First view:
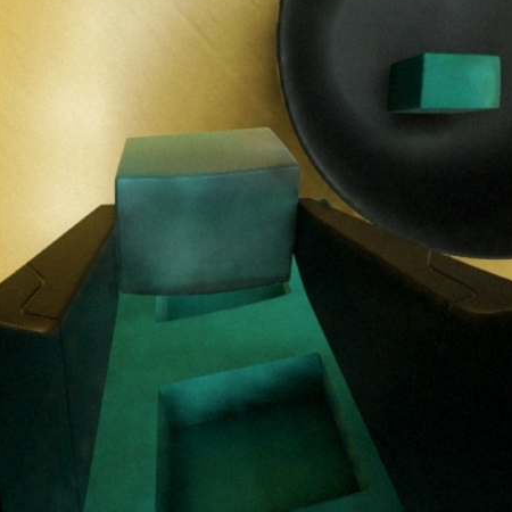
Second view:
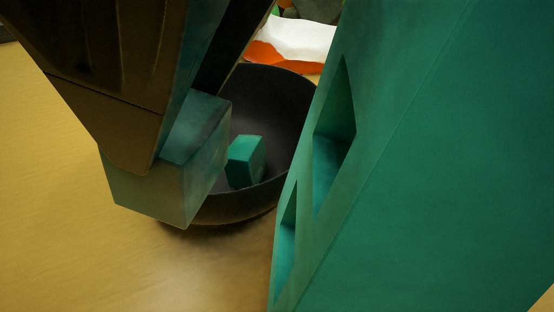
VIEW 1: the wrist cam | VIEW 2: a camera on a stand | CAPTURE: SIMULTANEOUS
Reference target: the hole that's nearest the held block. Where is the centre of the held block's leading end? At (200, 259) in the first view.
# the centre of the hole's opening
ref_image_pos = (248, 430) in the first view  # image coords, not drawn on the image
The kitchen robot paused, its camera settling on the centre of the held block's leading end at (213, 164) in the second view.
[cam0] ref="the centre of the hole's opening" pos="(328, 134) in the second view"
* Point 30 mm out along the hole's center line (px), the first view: (224, 333)
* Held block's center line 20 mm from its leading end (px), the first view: (199, 187)
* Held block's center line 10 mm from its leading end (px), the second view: (187, 155)
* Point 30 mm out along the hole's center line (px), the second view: (237, 114)
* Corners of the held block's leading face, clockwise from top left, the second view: (237, 98), (230, 163), (187, 234), (187, 165)
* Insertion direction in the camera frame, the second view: [0.98, 0.20, 0.08]
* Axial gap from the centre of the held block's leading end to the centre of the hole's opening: 35.4 mm
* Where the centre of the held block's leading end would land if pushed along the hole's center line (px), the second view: (310, 184)
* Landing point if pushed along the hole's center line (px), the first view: (226, 362)

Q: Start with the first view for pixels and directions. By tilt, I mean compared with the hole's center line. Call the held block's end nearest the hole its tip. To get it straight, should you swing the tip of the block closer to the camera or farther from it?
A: farther

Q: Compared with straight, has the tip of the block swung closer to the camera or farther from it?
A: closer

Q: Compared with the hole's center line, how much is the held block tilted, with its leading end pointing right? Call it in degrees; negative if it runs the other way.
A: -12

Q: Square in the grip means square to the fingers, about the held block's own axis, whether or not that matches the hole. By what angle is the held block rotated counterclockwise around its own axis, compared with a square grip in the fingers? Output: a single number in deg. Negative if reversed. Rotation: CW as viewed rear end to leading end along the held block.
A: -1

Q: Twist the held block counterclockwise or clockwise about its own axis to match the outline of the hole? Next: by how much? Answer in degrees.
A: Clockwise, 1°

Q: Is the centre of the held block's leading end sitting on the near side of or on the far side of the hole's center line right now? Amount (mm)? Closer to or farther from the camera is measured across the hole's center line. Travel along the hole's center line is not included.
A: Far side, 22.0 mm

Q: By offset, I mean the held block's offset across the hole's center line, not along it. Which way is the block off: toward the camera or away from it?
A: Away from the camera, 22.0 mm.

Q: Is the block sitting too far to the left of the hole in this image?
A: Yes

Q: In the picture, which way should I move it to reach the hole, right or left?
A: right
